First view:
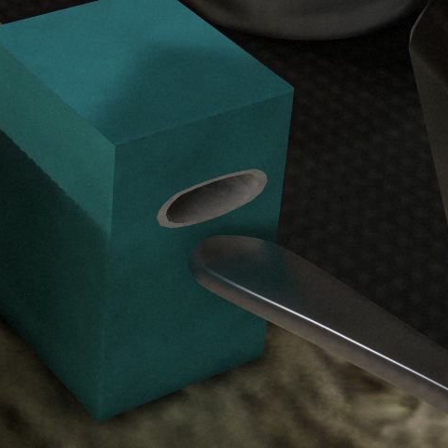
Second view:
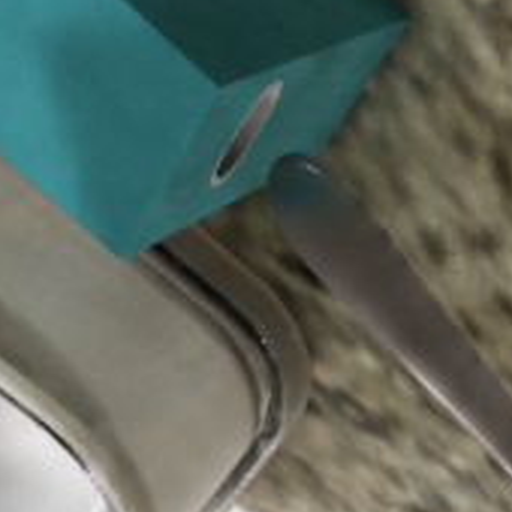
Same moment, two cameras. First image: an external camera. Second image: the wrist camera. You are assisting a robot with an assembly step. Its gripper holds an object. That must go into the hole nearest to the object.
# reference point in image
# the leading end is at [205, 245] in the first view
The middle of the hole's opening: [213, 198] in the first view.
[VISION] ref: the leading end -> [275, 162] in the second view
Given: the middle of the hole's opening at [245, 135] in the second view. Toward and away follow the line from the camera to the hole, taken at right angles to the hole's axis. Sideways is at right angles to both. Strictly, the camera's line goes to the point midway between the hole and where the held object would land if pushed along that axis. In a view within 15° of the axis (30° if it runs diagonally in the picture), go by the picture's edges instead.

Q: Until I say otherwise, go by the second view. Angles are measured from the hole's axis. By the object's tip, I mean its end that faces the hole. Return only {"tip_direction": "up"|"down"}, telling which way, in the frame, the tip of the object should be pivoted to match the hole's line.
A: {"tip_direction": "down"}
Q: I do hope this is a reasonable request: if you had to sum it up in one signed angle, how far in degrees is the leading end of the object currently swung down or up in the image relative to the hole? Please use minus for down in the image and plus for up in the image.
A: +7°
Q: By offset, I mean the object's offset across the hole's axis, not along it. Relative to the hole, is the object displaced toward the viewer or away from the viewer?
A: Away from the viewer
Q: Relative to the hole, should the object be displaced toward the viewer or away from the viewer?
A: Toward the viewer
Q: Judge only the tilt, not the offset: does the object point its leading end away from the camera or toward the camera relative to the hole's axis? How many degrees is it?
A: away, 9°
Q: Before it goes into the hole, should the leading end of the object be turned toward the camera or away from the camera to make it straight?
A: toward
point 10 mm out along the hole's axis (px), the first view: [244, 225]
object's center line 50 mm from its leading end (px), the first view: [377, 348]
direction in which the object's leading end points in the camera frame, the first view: [-0.57, -0.31, 0.76]
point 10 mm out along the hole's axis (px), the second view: [289, 176]
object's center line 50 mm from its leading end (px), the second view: [450, 368]
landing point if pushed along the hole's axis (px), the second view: [255, 144]
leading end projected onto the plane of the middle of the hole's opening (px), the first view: [191, 232]
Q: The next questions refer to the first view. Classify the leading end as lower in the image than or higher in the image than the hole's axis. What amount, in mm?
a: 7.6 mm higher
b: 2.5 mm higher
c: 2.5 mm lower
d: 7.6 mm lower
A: d
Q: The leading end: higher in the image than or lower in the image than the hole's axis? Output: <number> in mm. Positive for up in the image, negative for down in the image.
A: -7.6
